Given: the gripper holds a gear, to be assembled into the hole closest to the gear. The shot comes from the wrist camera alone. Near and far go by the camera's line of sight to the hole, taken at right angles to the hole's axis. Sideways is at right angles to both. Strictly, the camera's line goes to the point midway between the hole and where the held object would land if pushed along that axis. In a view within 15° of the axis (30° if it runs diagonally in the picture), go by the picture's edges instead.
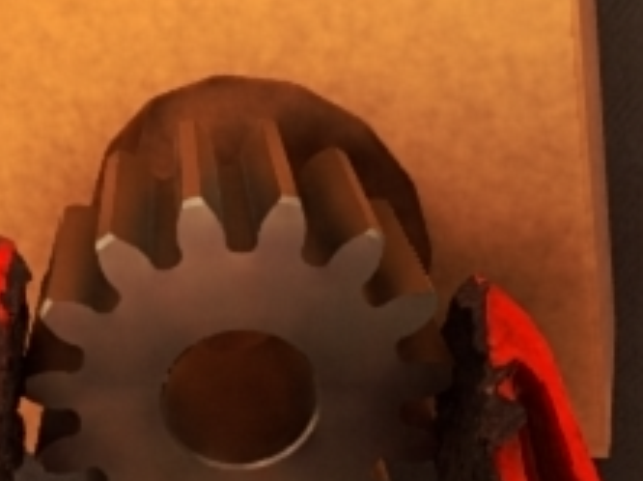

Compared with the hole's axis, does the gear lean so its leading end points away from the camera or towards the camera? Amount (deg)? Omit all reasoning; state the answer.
14 degrees away

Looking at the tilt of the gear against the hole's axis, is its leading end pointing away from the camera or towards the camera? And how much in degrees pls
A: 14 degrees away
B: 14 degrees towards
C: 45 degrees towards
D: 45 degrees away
A

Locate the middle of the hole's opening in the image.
[254, 246]

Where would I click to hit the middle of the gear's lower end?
[227, 292]

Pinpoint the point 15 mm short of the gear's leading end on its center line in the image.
[234, 352]

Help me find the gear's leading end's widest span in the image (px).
363

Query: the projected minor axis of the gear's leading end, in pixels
327

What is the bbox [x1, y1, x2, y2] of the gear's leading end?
[44, 116, 408, 444]

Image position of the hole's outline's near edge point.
[344, 106]

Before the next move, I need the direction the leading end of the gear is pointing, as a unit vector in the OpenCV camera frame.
[-0.06, -0.44, 0.89]

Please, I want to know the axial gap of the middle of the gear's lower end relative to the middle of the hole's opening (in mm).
12

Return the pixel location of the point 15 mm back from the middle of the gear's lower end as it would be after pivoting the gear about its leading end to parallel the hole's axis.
[184, 358]

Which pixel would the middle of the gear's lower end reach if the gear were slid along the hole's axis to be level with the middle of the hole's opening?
[256, 247]

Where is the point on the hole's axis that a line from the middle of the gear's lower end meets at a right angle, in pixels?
[224, 292]
